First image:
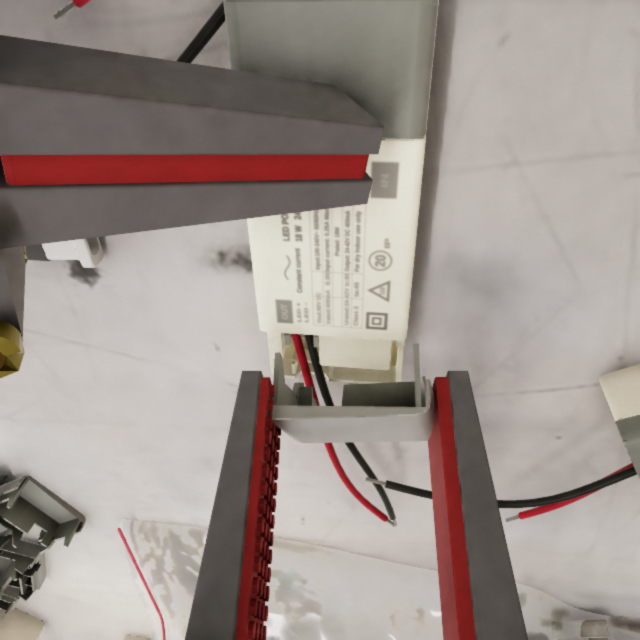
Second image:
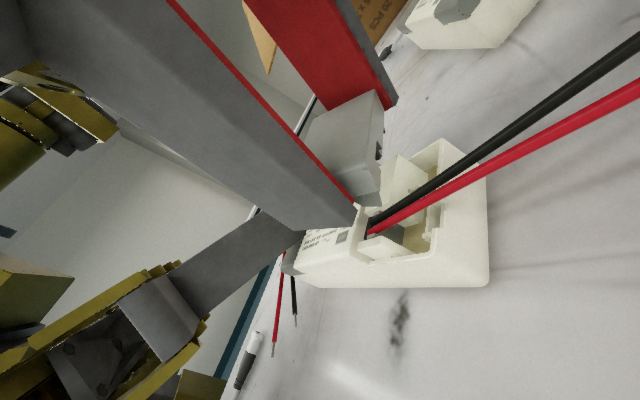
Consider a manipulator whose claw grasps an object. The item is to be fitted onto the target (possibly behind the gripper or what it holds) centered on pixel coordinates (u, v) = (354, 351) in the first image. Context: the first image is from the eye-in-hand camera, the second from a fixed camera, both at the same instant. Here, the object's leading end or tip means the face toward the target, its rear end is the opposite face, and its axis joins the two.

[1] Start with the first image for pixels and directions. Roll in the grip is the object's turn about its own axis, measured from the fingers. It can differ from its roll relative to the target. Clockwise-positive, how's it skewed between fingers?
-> -12°
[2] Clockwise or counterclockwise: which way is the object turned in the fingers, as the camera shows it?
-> counterclockwise
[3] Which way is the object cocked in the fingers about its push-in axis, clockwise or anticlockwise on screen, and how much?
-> anticlockwise, 12°
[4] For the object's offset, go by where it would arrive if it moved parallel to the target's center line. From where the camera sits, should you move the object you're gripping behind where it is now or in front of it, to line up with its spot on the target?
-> Behind
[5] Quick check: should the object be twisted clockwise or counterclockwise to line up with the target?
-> clockwise
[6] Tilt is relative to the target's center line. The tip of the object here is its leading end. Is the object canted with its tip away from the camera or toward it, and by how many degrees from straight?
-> Tip toward the camera, 27°
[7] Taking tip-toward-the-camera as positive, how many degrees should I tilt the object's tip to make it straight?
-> -27 degrees
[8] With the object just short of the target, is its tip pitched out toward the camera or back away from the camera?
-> Out toward the camera
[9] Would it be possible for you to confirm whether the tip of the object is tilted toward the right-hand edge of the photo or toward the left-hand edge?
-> It is tilted toward the left-hand edge.
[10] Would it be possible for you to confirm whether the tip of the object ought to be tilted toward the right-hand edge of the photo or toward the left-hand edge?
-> It ought to be tilted toward the right-hand edge.
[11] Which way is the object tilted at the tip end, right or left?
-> Left
